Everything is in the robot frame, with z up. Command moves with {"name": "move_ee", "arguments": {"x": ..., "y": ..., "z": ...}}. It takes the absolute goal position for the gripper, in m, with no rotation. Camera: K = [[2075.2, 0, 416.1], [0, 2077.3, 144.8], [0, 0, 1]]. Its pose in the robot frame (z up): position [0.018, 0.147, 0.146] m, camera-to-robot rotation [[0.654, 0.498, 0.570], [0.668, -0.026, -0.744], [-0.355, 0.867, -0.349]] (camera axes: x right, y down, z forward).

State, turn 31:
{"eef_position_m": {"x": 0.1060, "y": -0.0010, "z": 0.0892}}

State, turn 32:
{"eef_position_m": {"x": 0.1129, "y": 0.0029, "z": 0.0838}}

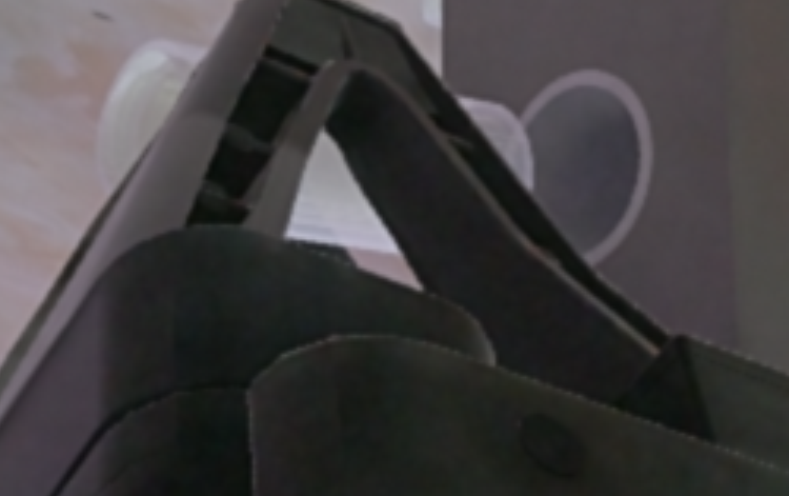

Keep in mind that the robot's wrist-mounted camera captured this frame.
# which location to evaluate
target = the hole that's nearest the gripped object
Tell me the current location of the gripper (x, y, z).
{"x": 0.1129, "y": 0.0029, "z": 0.0838}
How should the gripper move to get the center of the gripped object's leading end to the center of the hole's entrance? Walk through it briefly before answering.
Now at {"x": 0.1129, "y": 0.0029, "z": 0.0838}
Move by {"x": 0.0119, "y": -0.0016, "z": -0.0080}
x: 0.1129 + 0.0119 = 0.1248
y: 0.0029 - 0.0016 = 0.0013
z: 0.0838 - 0.0080 = 0.0758
Final answer: {"name": "move_ee", "arguments": {"x": 0.1248, "y": 0.0013, "z": 0.0758}}
